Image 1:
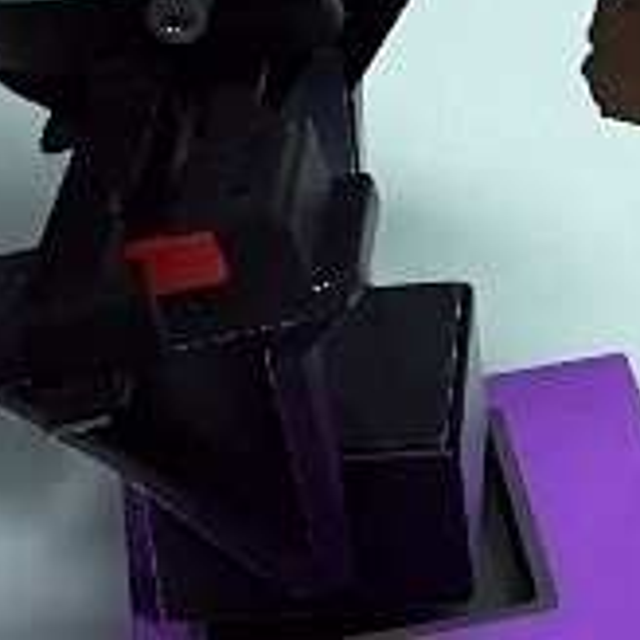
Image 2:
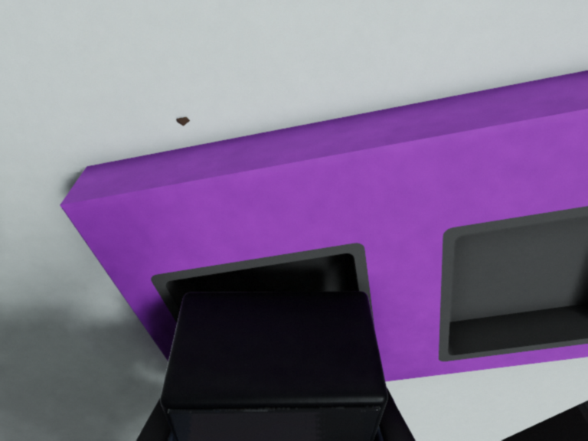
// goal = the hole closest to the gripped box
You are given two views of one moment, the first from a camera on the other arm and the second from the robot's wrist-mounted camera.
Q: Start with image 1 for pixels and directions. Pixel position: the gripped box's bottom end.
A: [332, 520]
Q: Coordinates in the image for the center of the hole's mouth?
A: [358, 532]
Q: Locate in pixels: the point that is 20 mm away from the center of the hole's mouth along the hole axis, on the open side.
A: [349, 432]
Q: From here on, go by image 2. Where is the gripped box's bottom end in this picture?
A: [276, 343]
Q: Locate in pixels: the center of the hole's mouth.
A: [278, 328]
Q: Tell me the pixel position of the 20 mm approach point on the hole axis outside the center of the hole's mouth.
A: [277, 392]
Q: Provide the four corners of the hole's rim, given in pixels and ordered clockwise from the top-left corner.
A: [163, 281], [353, 252], [370, 365], [222, 384]
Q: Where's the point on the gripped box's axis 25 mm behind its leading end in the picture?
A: [276, 429]
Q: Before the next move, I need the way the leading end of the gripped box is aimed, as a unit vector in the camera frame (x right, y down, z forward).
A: [-0.02, -0.65, 0.76]
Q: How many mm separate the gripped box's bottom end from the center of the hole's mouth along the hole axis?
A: 2.3 mm
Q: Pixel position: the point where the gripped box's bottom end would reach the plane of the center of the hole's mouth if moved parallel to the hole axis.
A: [276, 336]
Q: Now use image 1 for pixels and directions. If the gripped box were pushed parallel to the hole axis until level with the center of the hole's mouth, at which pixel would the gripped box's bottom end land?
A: [334, 532]
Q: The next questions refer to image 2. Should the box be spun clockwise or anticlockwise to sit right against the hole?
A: anticlockwise
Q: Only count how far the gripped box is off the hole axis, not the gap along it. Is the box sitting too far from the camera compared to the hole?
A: Yes
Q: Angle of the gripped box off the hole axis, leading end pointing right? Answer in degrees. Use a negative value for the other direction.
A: 0
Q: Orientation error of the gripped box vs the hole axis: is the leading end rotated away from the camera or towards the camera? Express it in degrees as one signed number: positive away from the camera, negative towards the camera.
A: -1
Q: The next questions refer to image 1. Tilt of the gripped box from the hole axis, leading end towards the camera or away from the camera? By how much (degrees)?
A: 0°
